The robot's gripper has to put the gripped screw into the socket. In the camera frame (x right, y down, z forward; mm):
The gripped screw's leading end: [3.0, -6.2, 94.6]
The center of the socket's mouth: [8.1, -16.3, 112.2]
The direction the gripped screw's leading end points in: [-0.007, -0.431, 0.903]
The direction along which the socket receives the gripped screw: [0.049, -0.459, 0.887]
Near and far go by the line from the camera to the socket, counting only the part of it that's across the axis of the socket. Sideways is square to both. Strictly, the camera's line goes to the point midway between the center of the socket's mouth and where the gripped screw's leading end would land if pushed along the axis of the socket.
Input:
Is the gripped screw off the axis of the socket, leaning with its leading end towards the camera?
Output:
No
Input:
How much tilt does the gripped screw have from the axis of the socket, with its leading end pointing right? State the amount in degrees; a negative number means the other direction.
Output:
-3
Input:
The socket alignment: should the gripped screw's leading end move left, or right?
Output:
Right
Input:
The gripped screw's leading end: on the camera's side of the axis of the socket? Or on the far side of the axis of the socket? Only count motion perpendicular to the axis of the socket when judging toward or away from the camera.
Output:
Far side
